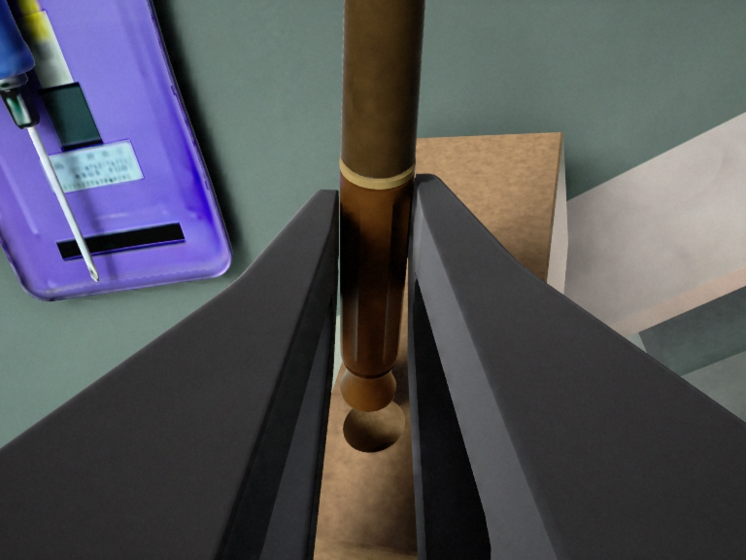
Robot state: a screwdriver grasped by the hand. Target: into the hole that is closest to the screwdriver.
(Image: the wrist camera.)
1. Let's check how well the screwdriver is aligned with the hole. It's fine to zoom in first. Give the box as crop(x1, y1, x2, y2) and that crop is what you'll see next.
crop(190, 240, 460, 510)
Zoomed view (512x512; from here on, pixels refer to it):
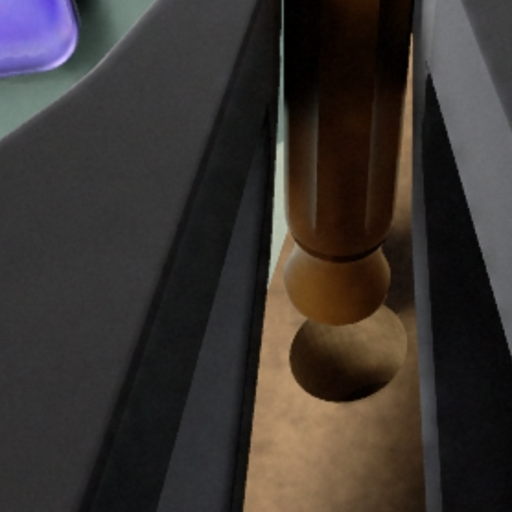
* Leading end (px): (336, 284)
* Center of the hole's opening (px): (347, 349)
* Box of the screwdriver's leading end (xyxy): [283, 242, 389, 329]
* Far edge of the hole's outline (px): (330, 303)
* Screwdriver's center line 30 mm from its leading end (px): (346, 47)
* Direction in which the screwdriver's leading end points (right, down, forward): [-0.03, 0.70, 0.71]
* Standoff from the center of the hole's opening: 6 mm
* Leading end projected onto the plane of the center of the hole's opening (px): (350, 320)
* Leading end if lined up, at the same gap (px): (333, 313)
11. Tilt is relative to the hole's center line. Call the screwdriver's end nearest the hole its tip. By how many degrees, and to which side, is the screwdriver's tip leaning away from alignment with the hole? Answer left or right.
14 degrees, left
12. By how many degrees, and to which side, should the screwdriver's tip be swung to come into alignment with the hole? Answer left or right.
14 degrees, right
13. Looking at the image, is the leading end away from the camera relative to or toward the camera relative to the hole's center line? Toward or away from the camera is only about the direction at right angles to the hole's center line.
Away
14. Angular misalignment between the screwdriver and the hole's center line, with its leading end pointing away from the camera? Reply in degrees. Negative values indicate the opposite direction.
+5
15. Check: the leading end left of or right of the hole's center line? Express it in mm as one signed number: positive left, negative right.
-1
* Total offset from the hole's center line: 3 mm
